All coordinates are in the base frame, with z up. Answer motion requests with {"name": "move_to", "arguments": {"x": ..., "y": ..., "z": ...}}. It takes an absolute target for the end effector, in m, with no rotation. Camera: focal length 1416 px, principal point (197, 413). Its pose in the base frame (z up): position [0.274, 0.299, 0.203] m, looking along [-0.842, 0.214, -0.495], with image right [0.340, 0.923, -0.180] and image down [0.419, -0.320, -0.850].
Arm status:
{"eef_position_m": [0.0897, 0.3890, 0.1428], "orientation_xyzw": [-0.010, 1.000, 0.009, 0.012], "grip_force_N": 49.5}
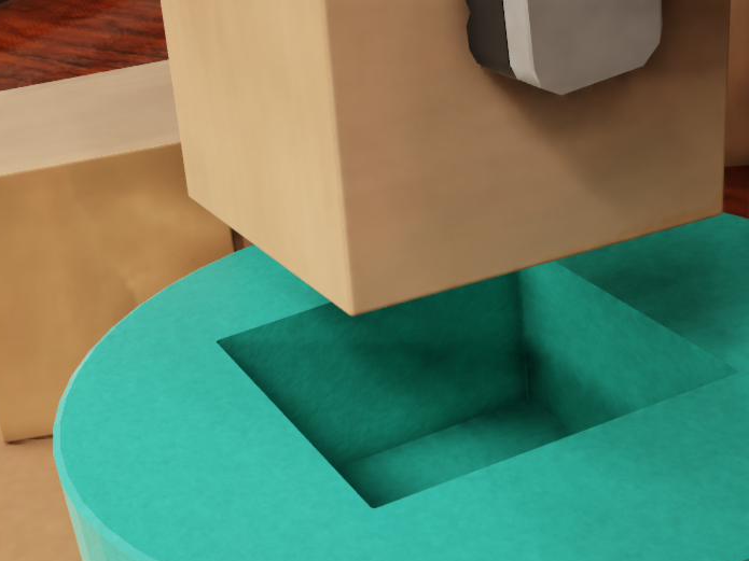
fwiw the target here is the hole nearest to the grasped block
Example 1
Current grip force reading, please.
49.5 N
